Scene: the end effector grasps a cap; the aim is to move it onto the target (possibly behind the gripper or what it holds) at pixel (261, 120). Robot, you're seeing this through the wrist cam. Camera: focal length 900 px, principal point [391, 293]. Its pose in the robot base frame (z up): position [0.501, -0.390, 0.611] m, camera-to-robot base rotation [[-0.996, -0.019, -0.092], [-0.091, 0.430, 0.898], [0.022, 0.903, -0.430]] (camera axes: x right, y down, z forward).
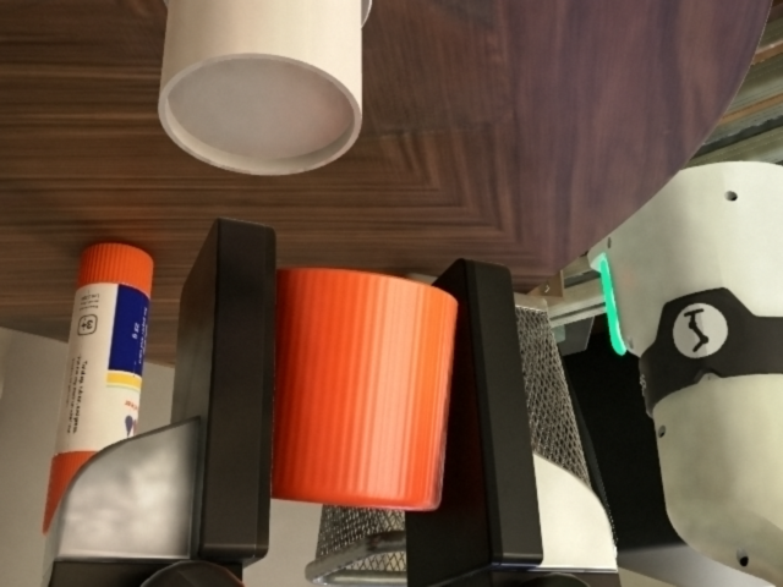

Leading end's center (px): [351, 293]
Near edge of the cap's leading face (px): [354, 270]
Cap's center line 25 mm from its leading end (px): [330, 497]
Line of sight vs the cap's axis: 78.6°
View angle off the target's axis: 53.8°
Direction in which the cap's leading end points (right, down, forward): [0.09, -0.98, 0.20]
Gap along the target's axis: 16.0 mm
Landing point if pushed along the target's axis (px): [350, 185]
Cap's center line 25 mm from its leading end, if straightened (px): [351, 492]

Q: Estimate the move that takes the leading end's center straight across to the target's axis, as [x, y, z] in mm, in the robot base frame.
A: [11.3, -13.6, 0.0]

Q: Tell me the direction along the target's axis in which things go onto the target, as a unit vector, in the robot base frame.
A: [0.00, 0.00, -1.00]

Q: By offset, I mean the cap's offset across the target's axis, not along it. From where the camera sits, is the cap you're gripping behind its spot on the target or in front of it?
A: Behind

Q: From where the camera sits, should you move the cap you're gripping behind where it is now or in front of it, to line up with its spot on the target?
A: In front

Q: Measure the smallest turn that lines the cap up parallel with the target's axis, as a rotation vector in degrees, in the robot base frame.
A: [14, -5, 0]

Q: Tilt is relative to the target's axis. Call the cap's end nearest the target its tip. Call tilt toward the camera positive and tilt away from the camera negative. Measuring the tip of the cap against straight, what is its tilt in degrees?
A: +14.3°

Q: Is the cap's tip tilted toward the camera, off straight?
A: Yes.

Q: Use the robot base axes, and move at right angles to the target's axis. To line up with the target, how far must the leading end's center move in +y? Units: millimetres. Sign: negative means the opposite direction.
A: -13.6
